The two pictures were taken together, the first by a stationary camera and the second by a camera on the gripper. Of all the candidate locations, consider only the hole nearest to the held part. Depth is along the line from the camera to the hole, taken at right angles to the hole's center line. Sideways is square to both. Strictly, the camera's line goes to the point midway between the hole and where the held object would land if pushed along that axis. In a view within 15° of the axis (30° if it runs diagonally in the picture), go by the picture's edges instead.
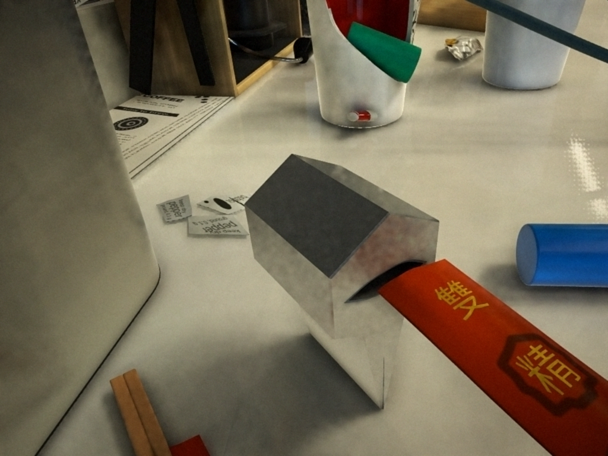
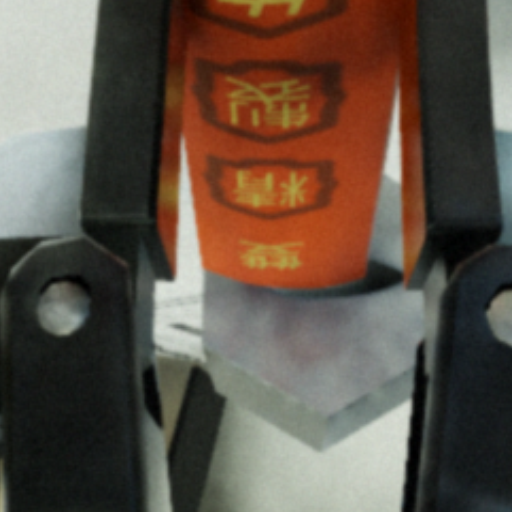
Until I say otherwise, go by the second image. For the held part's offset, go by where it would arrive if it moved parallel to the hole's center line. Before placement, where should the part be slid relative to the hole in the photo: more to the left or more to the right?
It should be slid more to the right.

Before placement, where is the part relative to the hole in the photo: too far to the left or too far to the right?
It's too far to the left.

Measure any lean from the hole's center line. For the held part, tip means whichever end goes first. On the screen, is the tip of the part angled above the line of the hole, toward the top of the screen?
No

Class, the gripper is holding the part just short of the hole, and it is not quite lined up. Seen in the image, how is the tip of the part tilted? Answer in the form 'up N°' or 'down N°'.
down 6°

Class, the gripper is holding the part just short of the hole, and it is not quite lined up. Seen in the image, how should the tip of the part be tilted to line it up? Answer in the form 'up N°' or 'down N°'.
up 6°
